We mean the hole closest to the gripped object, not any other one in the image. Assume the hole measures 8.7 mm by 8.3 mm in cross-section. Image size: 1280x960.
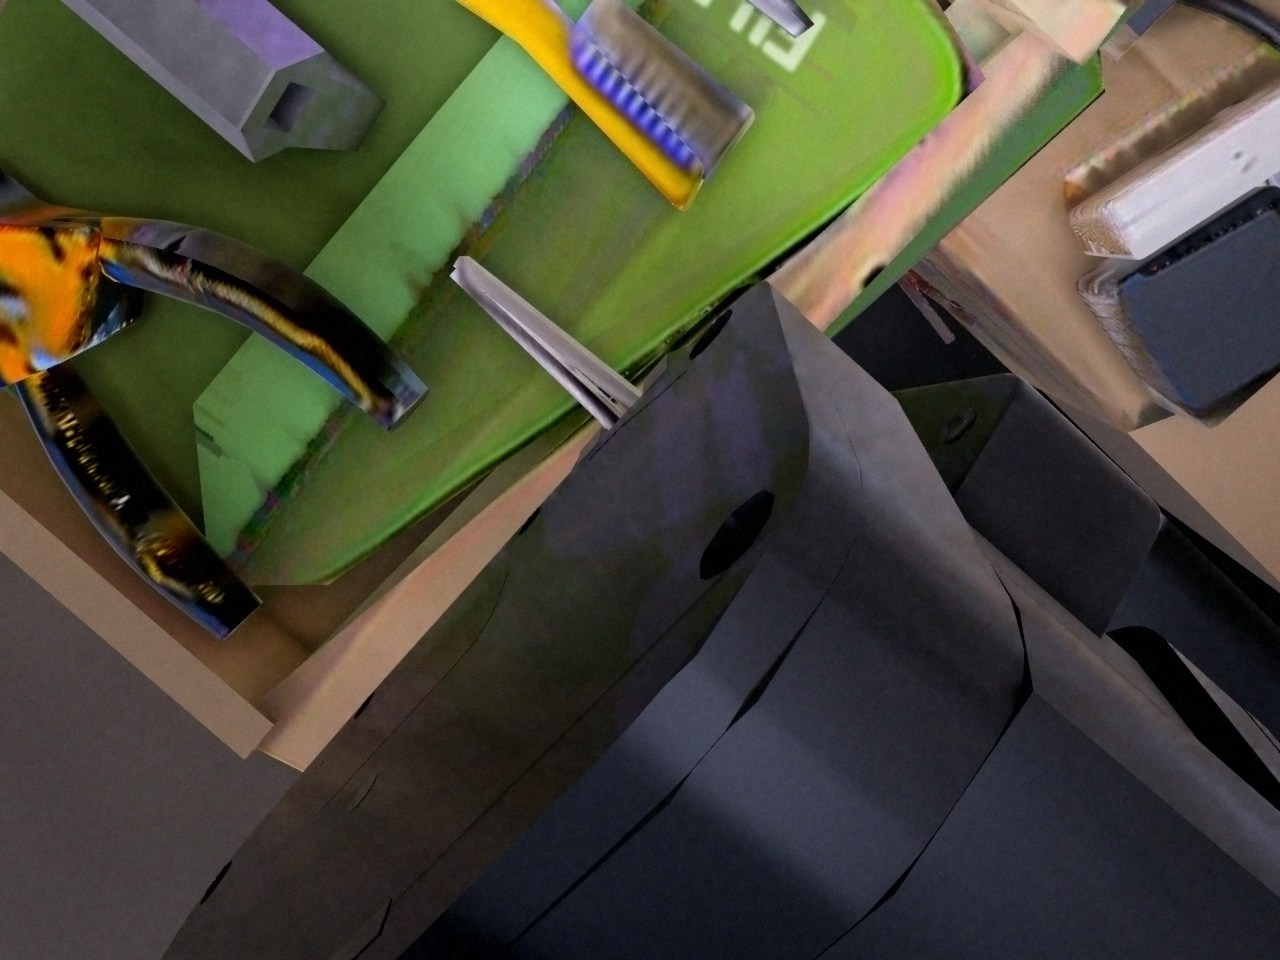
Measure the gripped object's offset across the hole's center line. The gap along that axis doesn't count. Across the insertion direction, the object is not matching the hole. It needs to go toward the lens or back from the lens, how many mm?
Toward the lens, 9.6 mm.
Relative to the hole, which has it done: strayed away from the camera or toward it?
away
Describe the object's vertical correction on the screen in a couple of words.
Move it up
